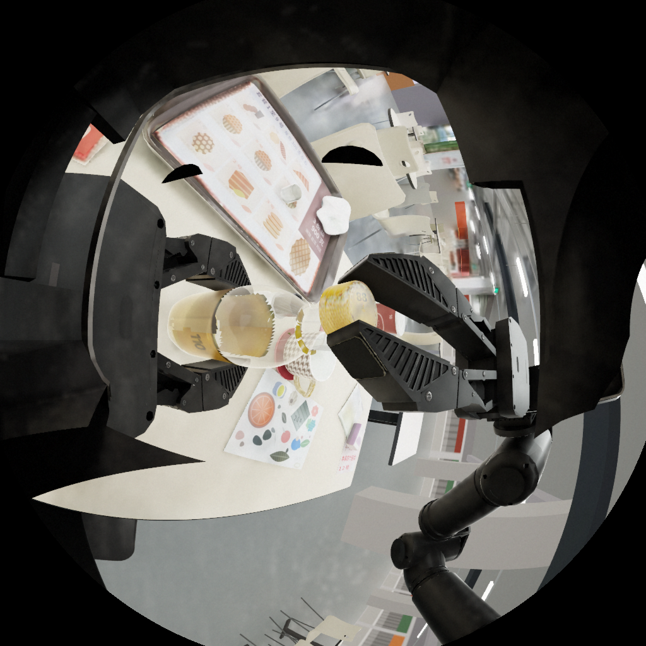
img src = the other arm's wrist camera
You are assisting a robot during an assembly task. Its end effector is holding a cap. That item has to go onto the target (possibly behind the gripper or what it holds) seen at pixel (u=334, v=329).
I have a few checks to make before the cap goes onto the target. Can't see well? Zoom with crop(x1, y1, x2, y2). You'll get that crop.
crop(260, 260, 410, 410)
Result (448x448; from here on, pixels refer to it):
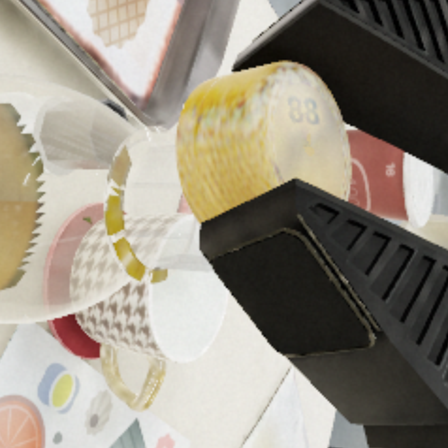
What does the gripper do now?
Swing the cap's tail end 8° toward the bottom of the picture and 9° away from the viewer, pivoting on its leading end. Move the cap 8.2 mm toward the bottom of the picture and 6.1 mm away from the viewer. Then slide it straight on.
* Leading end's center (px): (232, 162)
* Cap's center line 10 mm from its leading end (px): (278, 153)
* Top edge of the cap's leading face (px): (223, 79)
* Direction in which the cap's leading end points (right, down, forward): [-0.75, 0.12, 0.65]
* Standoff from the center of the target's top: 5.5 mm
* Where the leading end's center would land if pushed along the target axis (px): (205, 162)
